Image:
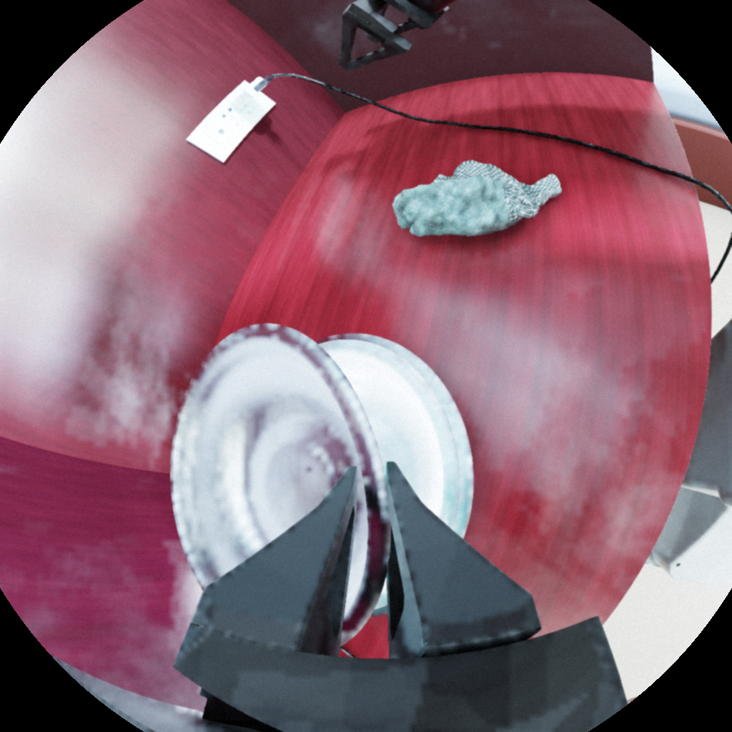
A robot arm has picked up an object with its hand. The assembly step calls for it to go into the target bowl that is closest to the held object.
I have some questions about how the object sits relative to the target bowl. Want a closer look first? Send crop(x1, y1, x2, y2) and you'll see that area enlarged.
crop(180, 230, 610, 660)
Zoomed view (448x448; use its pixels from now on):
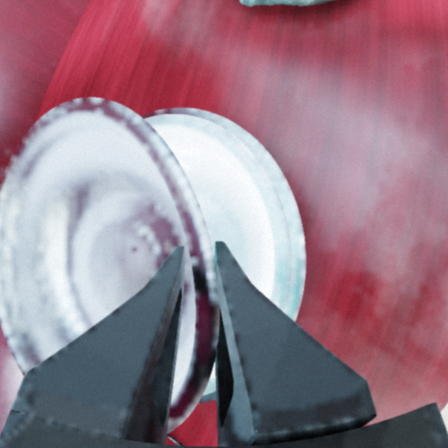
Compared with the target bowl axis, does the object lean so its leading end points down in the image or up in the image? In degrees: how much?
4.4° up
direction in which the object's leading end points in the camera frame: [0.53, 0.22, 0.82]
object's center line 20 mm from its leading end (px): (94, 272)
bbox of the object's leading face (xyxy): [69, 183, 196, 352]
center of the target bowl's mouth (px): (139, 256)
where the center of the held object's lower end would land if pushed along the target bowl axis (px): (129, 269)
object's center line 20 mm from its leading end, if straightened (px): (94, 269)
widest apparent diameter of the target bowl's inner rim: 262 px
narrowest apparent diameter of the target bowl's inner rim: 209 px
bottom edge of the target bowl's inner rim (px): (147, 384)
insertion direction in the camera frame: [0.54, 0.29, 0.79]
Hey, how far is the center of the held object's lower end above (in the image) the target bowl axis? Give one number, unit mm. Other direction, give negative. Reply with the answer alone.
-7.7
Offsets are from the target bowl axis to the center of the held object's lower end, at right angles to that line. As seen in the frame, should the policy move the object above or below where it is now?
Above
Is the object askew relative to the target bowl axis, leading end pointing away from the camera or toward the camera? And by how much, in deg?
0.6° away
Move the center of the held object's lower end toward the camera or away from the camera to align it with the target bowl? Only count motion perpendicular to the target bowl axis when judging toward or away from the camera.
toward
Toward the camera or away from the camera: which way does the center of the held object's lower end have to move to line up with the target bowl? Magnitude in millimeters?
8.4 mm toward
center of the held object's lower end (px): (120, 269)
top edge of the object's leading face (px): (115, 184)
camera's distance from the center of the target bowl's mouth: 18.6 cm
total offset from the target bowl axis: 11.4 mm
